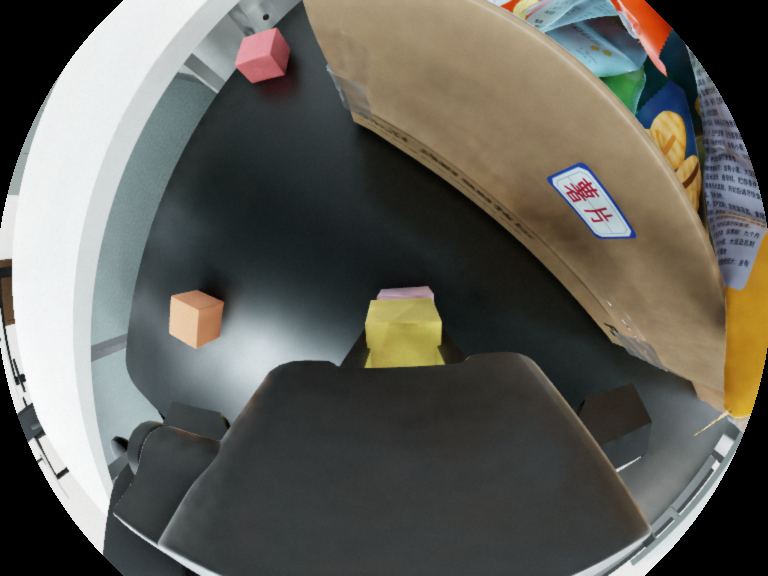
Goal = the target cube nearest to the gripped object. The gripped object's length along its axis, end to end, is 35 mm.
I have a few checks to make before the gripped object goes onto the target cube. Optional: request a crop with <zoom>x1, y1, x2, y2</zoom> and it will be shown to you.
<zoom>350, 270, 460, 380</zoom>
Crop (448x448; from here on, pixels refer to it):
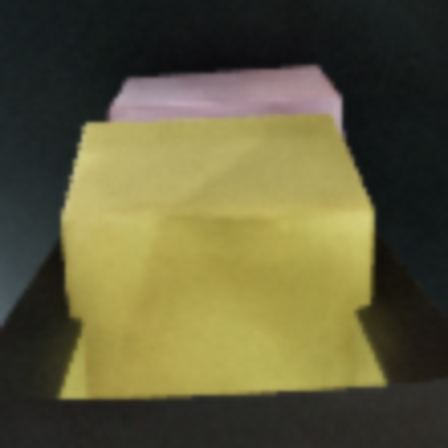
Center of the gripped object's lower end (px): (213, 228)
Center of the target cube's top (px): (232, 216)
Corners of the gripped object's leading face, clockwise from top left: (85, 120), (333, 111), (330, 326), (101, 335)
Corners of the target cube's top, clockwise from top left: (106, 107), (342, 91), (351, 318), (125, 332)
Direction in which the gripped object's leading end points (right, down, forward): [0.04, -0.27, 0.96]
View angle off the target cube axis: 15°
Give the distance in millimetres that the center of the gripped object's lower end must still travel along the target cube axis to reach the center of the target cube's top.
Can't tell exactly when looking along the axis: probably 1 to 19 mm. A look from the side would help.
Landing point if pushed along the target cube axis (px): (213, 219)
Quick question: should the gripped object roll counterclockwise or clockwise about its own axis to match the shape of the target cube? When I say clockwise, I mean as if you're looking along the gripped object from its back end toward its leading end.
Counterclockwise
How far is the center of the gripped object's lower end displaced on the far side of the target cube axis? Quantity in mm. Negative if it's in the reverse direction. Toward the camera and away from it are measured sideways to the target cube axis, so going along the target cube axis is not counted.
0.4
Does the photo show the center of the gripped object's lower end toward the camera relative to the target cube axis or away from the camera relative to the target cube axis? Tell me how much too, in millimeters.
Away, 0.4 mm
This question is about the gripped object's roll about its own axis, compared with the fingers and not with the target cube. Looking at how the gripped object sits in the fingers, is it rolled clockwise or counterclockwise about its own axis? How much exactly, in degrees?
0°
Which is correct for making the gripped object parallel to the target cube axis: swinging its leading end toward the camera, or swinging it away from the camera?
Away
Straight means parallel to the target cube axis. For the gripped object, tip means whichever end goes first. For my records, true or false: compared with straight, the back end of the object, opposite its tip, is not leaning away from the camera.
False
